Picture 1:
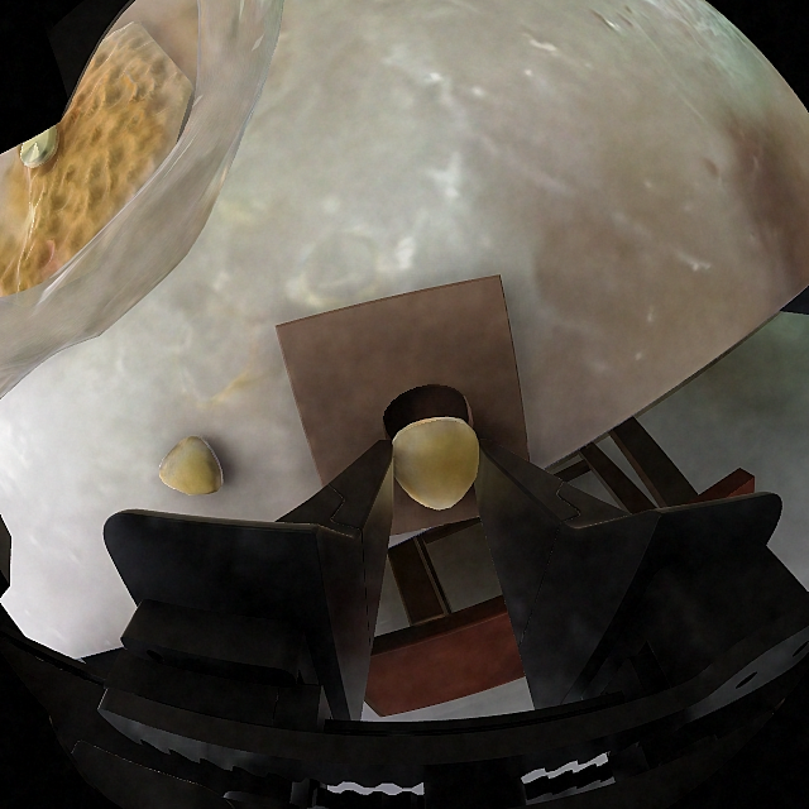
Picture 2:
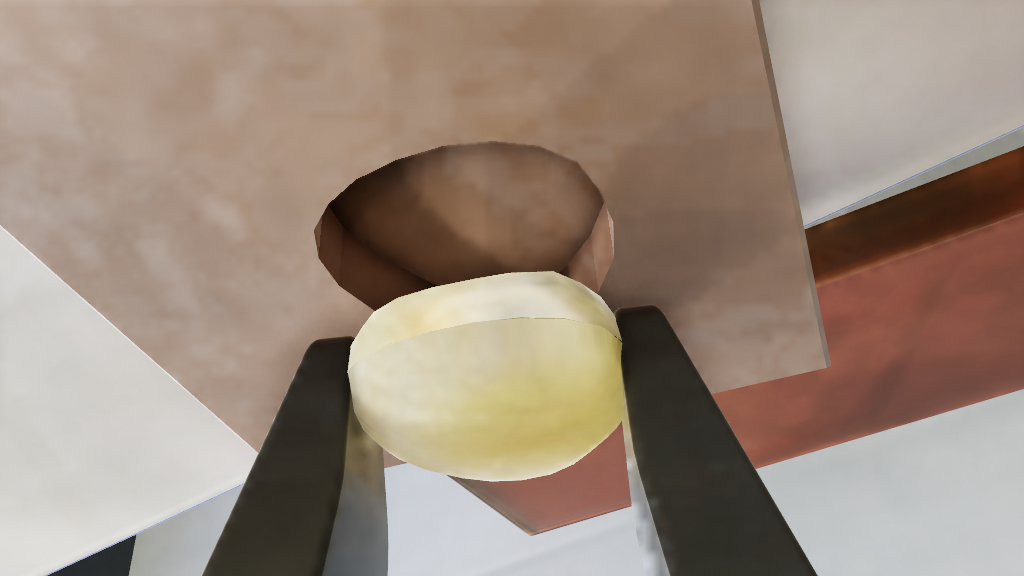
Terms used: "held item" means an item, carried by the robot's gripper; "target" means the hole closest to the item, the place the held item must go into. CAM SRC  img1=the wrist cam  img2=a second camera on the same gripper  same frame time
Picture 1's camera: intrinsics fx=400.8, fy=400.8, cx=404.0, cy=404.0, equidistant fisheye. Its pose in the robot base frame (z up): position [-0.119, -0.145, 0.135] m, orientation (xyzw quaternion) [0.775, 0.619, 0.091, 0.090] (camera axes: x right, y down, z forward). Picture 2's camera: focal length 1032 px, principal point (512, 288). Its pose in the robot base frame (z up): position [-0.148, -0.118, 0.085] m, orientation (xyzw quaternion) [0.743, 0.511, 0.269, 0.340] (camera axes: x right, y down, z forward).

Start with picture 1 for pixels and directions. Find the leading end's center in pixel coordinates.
(436, 453)

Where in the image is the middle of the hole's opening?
(430, 433)

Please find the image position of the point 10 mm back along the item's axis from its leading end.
(440, 474)

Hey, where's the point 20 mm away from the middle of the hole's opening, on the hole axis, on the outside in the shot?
(438, 459)

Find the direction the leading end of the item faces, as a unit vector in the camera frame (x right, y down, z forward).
[-0.03, -0.44, 0.90]

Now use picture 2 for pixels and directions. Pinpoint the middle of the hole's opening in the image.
(478, 261)

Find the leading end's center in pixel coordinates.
(500, 331)

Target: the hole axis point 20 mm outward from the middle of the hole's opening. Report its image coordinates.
(486, 451)

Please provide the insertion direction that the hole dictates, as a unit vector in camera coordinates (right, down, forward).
[-0.05, -0.78, 0.62]

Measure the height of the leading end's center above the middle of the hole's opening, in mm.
5.1 mm

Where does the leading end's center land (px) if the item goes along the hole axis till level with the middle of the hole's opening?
(498, 288)

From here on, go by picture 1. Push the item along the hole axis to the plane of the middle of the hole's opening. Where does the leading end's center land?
(434, 447)

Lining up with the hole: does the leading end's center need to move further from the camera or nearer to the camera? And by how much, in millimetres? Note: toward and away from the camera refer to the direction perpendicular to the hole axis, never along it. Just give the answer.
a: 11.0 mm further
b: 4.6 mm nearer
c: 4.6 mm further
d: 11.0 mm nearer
b

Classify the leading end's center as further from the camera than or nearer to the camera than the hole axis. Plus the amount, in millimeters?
Further, 4.6 mm

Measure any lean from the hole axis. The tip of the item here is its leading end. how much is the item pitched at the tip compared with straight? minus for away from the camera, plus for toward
+11°

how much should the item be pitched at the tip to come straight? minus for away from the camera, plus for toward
-11°

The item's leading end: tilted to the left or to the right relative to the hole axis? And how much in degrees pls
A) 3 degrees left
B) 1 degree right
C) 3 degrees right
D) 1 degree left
C
